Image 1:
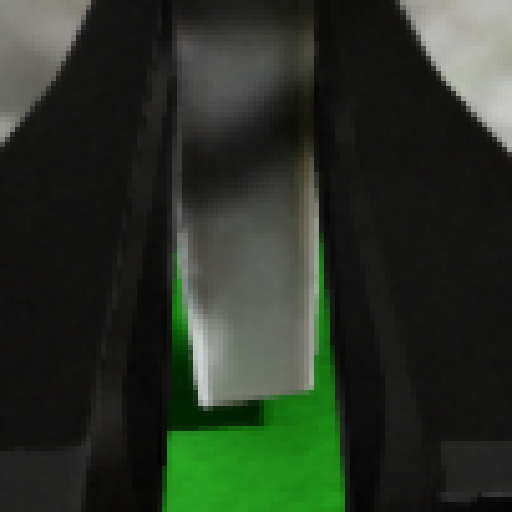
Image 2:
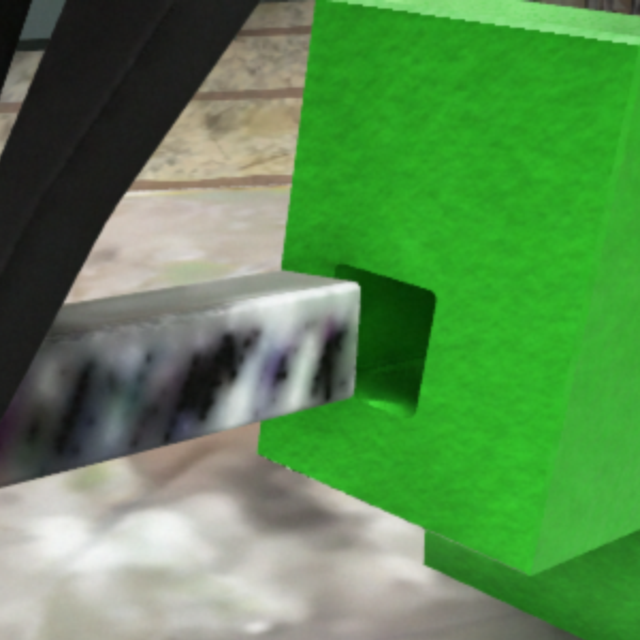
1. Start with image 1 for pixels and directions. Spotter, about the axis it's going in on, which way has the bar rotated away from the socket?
Counterclockwise
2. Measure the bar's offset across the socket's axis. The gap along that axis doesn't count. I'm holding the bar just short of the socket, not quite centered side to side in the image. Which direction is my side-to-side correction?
Leftward.
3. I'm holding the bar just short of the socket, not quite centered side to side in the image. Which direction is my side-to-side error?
Rightward.
